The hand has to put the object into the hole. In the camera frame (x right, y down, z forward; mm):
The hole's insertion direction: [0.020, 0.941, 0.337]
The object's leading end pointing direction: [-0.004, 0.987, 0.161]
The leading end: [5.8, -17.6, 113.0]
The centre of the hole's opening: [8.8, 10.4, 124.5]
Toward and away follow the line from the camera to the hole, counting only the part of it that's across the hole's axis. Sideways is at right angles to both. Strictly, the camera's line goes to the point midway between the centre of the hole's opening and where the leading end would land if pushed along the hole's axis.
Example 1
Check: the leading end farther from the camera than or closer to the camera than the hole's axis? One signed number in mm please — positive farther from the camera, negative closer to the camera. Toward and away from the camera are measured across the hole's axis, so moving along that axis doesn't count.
-1.5
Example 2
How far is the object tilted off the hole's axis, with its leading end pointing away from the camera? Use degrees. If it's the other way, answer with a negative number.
-10
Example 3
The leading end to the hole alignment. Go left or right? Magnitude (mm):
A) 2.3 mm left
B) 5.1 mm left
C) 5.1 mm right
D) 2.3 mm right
D
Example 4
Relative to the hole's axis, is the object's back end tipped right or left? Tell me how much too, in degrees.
right, 1°
